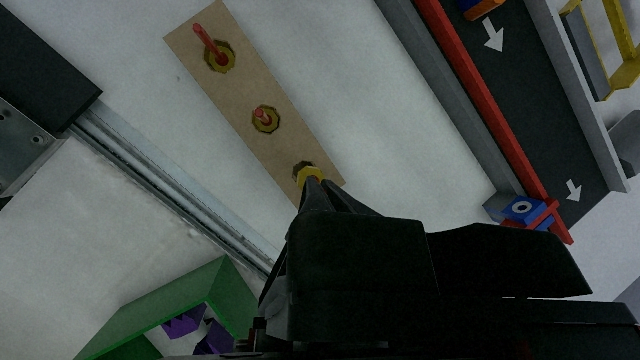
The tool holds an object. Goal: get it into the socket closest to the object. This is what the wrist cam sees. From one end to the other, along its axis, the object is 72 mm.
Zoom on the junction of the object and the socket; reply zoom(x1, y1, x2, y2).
zoom(250, 120, 350, 220)
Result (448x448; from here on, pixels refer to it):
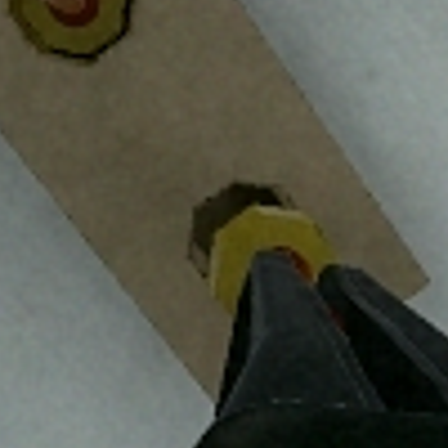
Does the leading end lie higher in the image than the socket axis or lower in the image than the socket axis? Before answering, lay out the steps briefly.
Leading end at [254, 247], socket at [249, 240]
Gap along the axis ≈ 17.6 mm
Pushed straight in, it lands at [245, 232]
Its miss has a component of 8.0 px up in the image
Scale that way ≈ 4.51 px/mm
Offset = 8.0 / 4.51 = 1.8 mm
Answer: Higher
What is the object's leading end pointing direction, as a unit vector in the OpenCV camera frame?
[-0.20, -0.20, 0.96]
